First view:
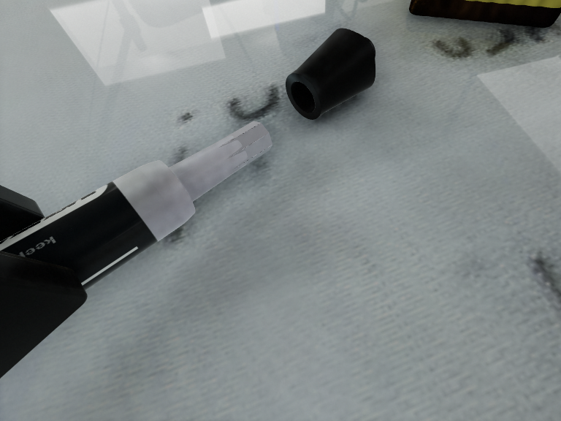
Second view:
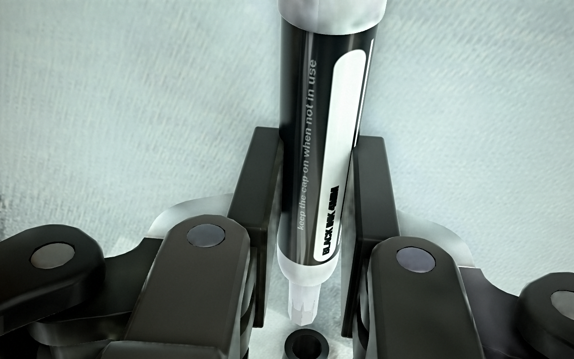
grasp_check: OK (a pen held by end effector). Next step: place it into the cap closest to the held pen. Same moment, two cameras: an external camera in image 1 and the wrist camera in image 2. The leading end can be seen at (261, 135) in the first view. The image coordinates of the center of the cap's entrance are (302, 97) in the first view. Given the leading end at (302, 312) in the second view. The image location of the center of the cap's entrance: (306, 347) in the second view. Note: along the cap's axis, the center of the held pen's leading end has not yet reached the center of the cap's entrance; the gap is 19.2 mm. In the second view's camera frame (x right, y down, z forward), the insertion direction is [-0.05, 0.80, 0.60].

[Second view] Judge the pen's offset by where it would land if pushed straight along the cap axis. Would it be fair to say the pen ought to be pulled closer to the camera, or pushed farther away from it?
pushed
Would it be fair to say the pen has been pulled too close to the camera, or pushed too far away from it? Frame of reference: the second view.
pulled
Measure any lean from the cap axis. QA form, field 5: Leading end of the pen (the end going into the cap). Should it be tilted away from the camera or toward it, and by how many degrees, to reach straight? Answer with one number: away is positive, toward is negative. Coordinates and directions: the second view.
-9°
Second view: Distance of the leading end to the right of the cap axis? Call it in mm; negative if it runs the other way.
-2.8
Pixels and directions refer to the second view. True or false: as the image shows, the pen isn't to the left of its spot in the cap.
False
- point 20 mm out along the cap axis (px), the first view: (253, 134)
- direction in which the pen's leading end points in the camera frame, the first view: [0.72, -0.56, 0.40]
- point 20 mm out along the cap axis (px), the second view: (311, 309)
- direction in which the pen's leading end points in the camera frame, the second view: [-0.02, 0.69, 0.72]
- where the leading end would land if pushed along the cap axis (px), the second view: (298, 348)
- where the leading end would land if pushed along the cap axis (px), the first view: (309, 99)
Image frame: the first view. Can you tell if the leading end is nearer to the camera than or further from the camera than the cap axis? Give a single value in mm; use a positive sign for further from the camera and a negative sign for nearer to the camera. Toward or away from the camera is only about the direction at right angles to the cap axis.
-2.5
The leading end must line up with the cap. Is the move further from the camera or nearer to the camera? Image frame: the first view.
further
